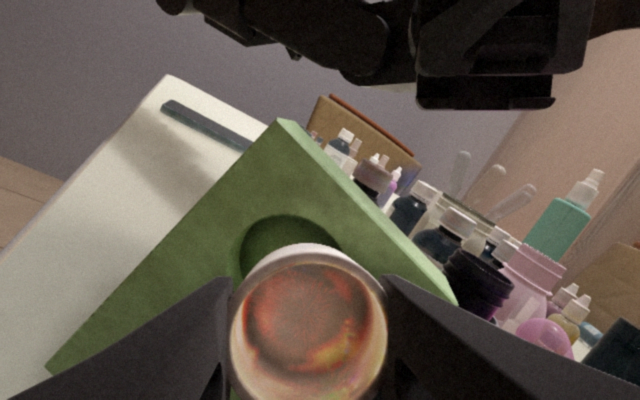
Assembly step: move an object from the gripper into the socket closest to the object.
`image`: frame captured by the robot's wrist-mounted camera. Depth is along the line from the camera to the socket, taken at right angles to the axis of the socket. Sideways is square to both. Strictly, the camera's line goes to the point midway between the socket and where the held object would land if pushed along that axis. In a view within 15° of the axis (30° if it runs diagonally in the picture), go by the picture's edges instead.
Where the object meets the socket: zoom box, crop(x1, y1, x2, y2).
crop(180, 50, 530, 400)
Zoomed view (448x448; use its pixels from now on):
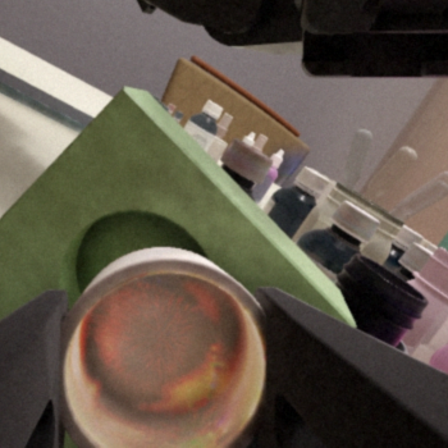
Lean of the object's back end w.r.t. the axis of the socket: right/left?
Right
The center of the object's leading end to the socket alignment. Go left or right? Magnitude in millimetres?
7.6 mm left
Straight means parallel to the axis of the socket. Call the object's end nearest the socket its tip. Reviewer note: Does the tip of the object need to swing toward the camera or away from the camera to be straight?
The tip needs to swing 12° toward the camera.
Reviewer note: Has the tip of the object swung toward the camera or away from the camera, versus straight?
The tip has swung 12° away from the camera.
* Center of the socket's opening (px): (135, 288)
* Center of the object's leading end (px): (161, 332)
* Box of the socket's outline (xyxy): [59, 210, 215, 364]
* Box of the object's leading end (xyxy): [72, 245, 247, 418]
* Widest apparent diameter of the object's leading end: 176 px
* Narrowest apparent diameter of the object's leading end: 170 px
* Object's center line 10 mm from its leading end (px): (164, 355)
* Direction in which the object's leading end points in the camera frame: [-0.08, -0.05, 1.00]
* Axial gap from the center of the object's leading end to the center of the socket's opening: 17.3 mm
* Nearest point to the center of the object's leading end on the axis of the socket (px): (110, 324)
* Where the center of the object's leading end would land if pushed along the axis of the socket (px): (177, 294)
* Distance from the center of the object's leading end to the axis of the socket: 8.3 mm
